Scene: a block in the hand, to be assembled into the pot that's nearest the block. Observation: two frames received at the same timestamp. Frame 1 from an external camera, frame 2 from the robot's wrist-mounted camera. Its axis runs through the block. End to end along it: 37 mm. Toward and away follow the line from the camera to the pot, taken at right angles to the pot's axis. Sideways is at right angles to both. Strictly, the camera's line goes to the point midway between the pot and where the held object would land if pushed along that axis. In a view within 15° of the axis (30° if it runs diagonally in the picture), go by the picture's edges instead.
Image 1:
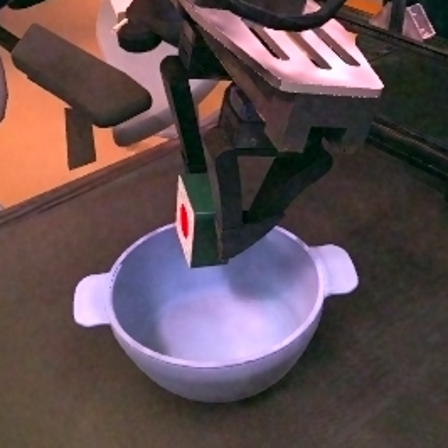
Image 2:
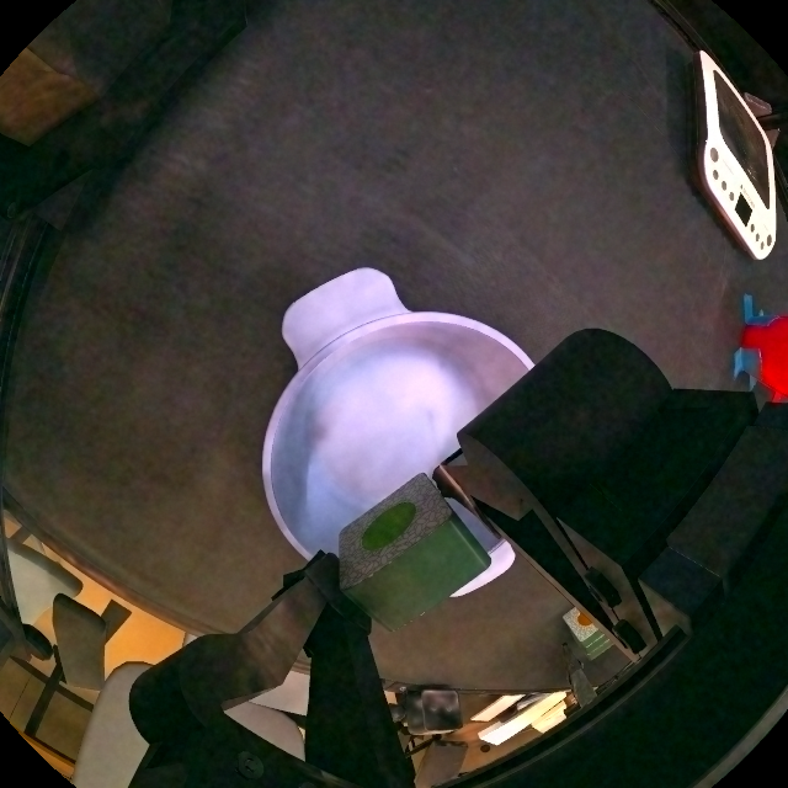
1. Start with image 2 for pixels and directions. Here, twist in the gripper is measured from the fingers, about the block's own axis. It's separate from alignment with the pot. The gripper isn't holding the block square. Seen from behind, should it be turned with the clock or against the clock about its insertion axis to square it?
It should be turned against the clock.
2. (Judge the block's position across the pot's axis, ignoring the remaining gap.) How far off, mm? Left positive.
15.6 mm
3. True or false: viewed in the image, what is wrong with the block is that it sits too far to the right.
False
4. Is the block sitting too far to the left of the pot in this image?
Yes
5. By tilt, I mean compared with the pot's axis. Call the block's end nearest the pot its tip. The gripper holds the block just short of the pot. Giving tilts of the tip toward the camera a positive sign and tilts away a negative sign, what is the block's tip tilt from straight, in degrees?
-9.2°
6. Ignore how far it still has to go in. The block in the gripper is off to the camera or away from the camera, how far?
Away from the camera, 6.0 mm.
